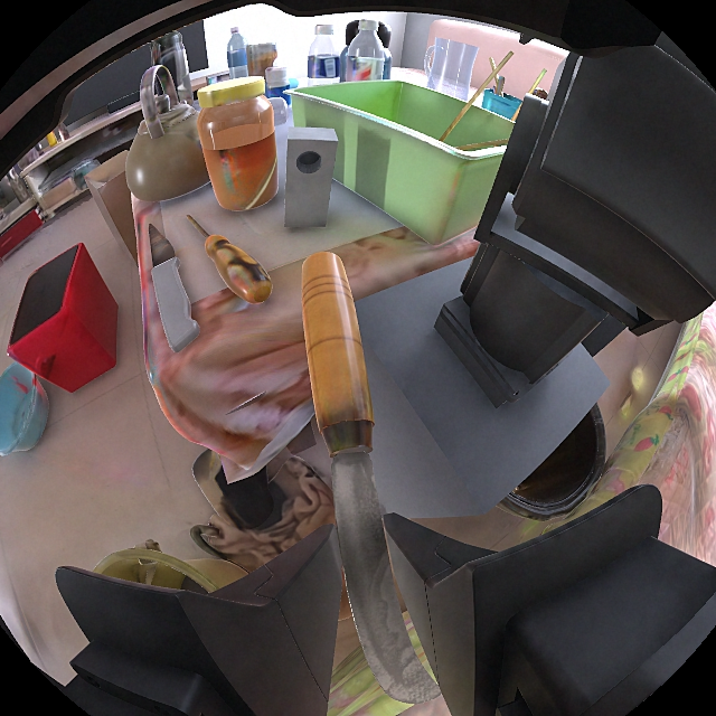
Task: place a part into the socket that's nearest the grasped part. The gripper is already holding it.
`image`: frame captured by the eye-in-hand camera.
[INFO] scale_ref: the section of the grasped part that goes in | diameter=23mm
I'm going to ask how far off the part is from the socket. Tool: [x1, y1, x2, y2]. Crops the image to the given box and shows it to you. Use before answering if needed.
[150, 60, 510, 420]
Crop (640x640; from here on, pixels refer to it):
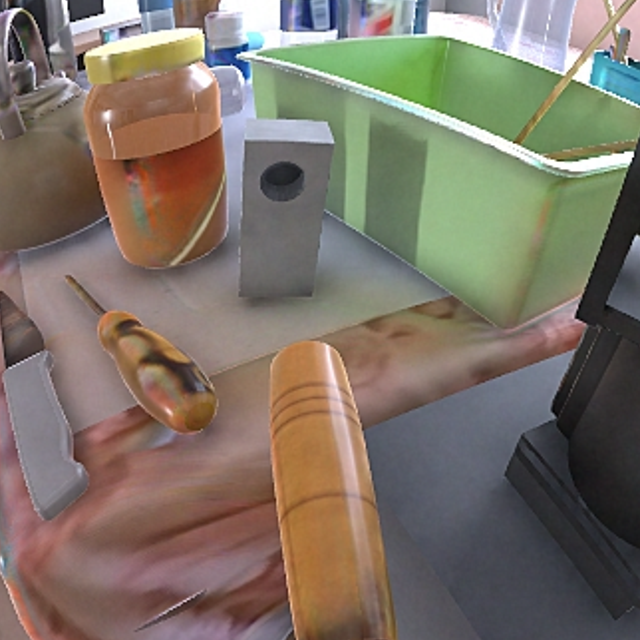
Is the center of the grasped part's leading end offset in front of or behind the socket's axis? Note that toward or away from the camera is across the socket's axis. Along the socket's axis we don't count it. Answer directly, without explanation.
in front
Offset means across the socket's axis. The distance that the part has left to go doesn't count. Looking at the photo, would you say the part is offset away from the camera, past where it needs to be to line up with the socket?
No
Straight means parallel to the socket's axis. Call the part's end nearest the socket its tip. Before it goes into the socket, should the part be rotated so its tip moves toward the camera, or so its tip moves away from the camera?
It should be rotated so its tip moves toward the camera.
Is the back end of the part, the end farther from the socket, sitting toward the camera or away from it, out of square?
Toward the camera
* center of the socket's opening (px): (283, 182)
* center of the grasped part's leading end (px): (306, 368)
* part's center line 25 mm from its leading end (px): (315, 433)
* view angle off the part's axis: 42°
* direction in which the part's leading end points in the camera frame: [-0.17, -0.85, 0.50]
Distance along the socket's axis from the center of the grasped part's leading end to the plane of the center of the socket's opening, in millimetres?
Unclear at this size: probably 149 to 180 mm. A closer look would settle it.
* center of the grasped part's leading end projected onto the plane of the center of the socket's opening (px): (281, 158)
